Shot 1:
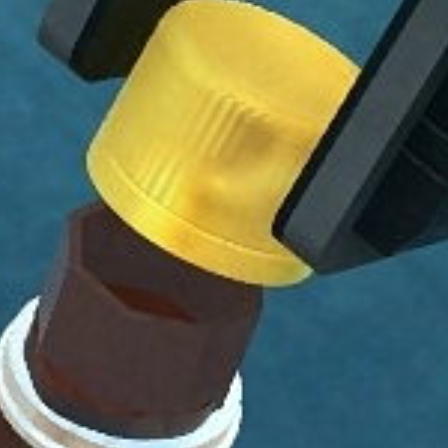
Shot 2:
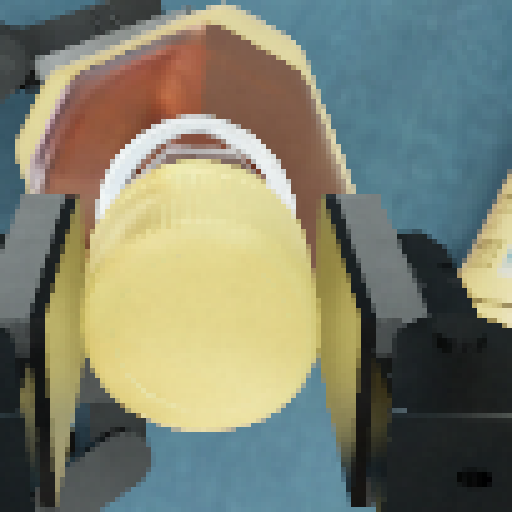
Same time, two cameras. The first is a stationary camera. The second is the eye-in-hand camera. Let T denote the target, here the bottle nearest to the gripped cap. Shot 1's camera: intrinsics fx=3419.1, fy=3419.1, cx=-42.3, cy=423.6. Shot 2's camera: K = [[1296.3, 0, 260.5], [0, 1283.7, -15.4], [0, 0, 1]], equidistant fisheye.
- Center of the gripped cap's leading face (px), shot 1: [197, 206]
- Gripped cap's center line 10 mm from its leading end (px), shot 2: [204, 297]
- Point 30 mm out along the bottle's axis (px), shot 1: [247, 54]
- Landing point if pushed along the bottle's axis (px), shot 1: [179, 250]
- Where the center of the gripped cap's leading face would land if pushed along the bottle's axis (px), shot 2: [202, 256]
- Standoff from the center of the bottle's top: 7 mm
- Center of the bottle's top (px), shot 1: [167, 259]
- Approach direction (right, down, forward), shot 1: [-0.24, 0.70, 0.67]
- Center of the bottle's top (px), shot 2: [199, 238]
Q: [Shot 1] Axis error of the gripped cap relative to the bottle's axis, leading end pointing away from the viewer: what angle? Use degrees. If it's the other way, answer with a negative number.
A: -14
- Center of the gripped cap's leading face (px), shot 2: [202, 264]
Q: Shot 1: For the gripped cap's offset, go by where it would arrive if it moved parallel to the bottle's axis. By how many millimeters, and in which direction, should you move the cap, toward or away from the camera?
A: 2 mm toward the camera
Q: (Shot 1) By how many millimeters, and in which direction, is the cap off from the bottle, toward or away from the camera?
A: 2 mm away from the camera
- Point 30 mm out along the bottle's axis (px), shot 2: [203, 276]
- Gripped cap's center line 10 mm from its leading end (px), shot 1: [237, 133]
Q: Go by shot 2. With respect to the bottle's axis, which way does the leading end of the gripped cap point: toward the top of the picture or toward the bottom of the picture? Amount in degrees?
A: Up, 15 deg
